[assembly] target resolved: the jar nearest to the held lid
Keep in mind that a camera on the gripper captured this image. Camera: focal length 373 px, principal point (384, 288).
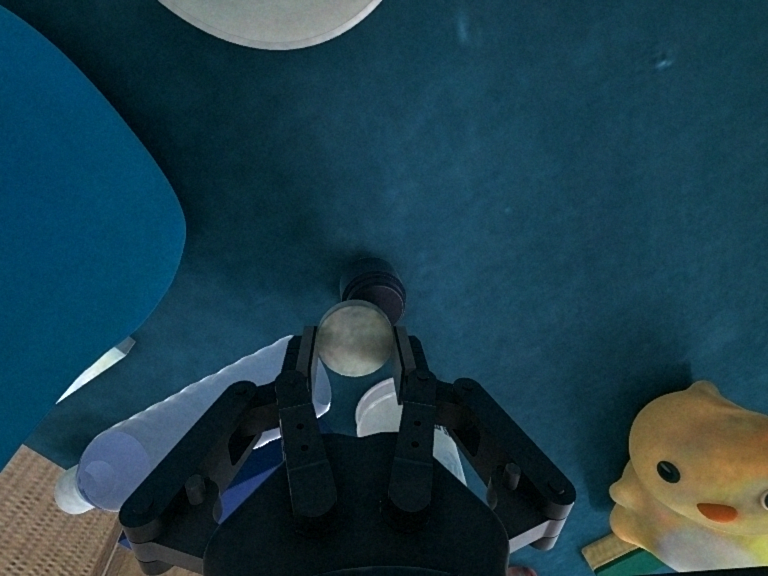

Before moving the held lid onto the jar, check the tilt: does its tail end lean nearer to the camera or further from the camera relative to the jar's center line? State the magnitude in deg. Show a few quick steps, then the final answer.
If it were straight, the held lid would be seen about 35° from end-on
It's seen about 23° from end-on
Its tail end leans 35 - 23 = 12° nearer to the camera, so its leading end points further from the camera
Final answer: nearer, 12°
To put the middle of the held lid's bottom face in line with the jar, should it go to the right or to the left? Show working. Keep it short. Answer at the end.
Leading end at (355, 334), jar at (377, 310)
Gap along the axis ≈ 18.8 mm
Pushed straight on, it lands at (351, 316)
Its miss has a component of 25.8 px to the left
Scale that way ≈ 1.71 px/mm
Offset = 25.8 / 1.71 = 15.1 mm
Final answer: right
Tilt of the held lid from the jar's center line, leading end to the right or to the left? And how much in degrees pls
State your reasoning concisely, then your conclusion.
Leading end at (355, 334)
10 mm back along its center line: (355, 342)
If it were straight, that would be at (356, 345)
The difference has a component of 0.7 px to the left
At about 1.95 px/mm, that's 0.7 / 1.95 = 0.4 mm
Its tail end leans asin(0.4 / 10) = 2° that way, so its leading end points to the right
Final answer: right, 2°
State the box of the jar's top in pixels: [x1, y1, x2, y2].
[348, 284, 405, 334]
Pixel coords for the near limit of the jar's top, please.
(371, 284)
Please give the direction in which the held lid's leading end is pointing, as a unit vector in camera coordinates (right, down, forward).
[-0.09, -0.27, 0.96]
